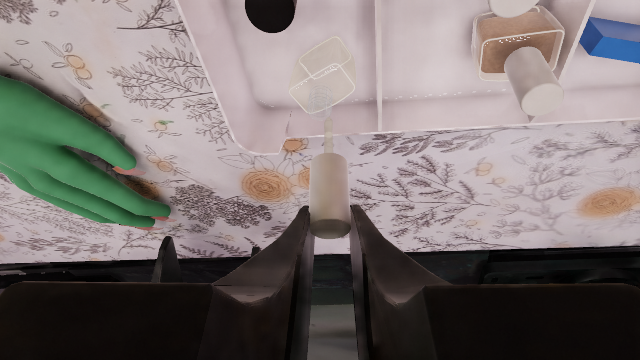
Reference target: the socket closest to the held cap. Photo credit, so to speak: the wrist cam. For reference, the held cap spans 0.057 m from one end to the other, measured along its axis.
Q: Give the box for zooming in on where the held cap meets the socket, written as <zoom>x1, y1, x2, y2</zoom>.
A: <zoom>290, 80, 390, 180</zoom>
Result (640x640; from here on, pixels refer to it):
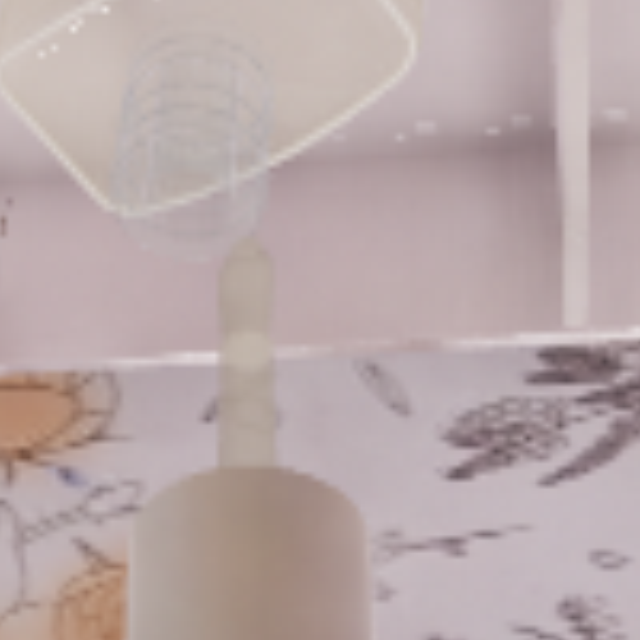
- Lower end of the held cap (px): [245, 247]
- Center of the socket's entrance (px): [187, 206]
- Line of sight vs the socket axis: 39°
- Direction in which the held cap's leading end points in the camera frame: [0.00, -0.80, 0.60]
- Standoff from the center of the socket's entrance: 5 mm
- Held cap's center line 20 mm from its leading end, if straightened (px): [229, 446]
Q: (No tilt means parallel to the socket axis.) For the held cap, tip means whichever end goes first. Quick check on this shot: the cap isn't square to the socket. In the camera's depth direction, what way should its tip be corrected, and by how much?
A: Away from the camera, 3°
